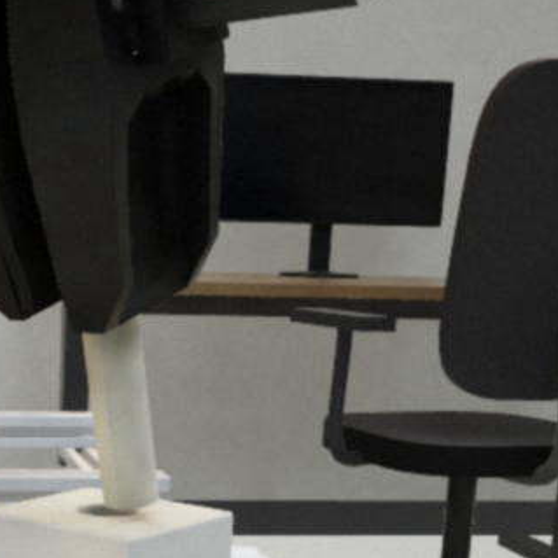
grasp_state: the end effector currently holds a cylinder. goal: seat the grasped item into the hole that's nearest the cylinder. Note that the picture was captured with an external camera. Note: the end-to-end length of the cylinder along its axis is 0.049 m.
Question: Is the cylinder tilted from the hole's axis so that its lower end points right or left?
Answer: Right
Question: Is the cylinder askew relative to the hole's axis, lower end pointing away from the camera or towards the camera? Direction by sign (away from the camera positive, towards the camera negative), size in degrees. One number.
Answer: 9
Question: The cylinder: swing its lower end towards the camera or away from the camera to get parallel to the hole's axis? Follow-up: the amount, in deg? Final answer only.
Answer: Towards, 9°
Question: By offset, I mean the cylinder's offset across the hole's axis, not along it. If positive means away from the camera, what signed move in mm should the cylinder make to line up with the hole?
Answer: +3.2 mm
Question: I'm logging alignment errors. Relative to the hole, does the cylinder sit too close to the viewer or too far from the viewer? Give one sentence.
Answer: It sits too close to the viewer.
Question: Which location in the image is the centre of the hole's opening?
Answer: (106, 509)
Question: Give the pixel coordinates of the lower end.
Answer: (131, 500)
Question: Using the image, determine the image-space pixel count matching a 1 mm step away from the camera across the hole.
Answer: 1.2
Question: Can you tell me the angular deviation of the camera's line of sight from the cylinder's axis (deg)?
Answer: 70°
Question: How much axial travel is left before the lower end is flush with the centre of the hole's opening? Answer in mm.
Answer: 2.4 mm
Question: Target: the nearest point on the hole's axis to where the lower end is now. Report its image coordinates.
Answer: (107, 495)
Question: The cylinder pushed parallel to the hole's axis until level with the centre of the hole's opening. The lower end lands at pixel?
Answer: (130, 514)
